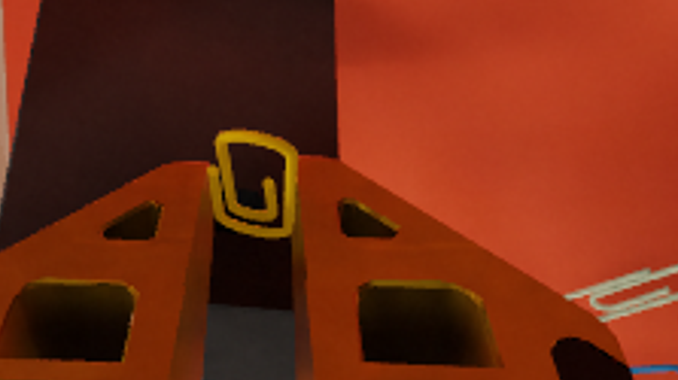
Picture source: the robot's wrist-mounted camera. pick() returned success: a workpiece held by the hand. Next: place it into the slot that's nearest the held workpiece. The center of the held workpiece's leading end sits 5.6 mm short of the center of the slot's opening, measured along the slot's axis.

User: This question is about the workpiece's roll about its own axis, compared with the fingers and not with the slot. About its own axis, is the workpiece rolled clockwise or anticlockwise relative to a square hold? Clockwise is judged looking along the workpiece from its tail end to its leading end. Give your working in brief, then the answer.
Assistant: Across its leading end, its midline runs from (227, 226) to (282, 237)
Square in the fingers, that would run from (226, 231) to (283, 232)
So it's rolled about 10° clockwise
Final answer: Clockwise
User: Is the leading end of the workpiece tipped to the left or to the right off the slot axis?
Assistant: Right
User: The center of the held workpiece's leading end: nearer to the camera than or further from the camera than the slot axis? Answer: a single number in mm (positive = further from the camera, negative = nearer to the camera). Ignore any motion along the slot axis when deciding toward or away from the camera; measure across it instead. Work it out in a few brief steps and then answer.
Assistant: Leading end at (254, 231), slot at (205, 207)
Gap along the axis ≈ 5.6 mm
Pushed straight in, it lands at (249, 257)
Its miss has a component of 40.3 px nearer to the camera
Scale that way ≈ 7.06 px/mm
Offset = 40.3 / 7.06 = 5.7 mm
Final answer: -5.7
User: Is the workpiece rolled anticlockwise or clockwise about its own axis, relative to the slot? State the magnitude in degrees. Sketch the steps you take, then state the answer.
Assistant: Across its leading end, its midline runs from (227, 226) to (282, 237)
Matched to the slot, that would run from (226, 230) to (283, 233)
So it's rolled about 9° clockwise
Final answer: Clockwise, 9°
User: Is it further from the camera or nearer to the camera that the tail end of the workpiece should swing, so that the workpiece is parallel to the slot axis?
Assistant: Further
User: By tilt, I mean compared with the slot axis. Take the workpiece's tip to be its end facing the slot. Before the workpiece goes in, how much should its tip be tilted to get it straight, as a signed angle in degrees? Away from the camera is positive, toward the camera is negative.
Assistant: -19°
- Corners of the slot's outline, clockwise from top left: (148, 180), (264, 191), (263, 235), (144, 225)
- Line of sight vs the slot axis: 34°
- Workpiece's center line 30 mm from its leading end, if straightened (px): (289, 63)
